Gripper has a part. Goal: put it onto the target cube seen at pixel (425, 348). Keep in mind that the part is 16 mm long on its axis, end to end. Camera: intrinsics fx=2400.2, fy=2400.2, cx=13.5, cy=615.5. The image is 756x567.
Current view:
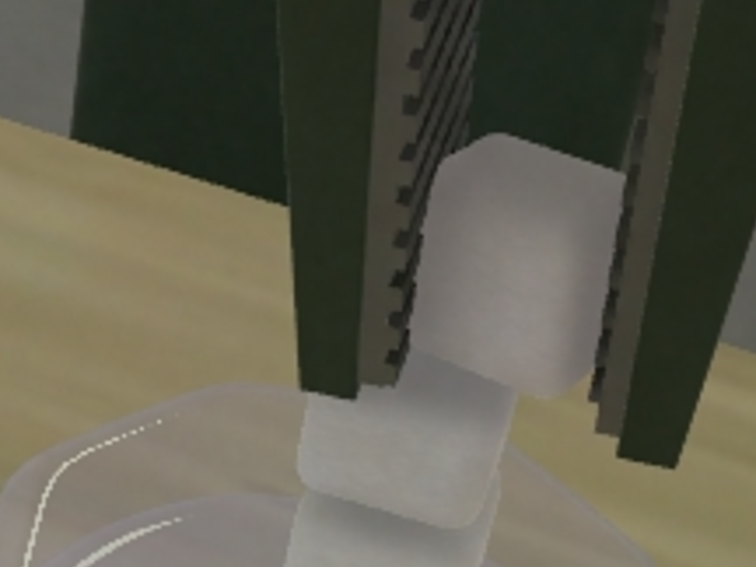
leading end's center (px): [506, 352]

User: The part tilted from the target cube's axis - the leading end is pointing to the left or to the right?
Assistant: right
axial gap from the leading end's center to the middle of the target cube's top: 1.9 mm

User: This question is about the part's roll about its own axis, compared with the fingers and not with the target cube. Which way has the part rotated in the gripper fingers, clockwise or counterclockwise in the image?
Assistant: Clockwise

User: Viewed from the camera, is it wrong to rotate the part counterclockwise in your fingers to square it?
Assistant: No

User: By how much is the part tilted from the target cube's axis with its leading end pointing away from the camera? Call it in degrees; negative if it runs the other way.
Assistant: -5

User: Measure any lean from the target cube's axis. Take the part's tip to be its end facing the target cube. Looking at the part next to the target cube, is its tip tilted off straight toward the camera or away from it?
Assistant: Its tip is tilted off toward the camera.

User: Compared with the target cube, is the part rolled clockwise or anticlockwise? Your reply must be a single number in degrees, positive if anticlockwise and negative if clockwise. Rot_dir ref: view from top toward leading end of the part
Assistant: -20

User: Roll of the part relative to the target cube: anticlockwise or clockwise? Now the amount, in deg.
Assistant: 20° clockwise
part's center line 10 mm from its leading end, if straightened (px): [533, 251]
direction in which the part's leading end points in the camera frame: [-0.02, 0.79, 0.61]
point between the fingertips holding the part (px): [520, 301]

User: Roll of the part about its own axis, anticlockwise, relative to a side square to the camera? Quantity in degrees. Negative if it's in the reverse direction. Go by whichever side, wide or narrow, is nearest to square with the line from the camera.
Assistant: -26
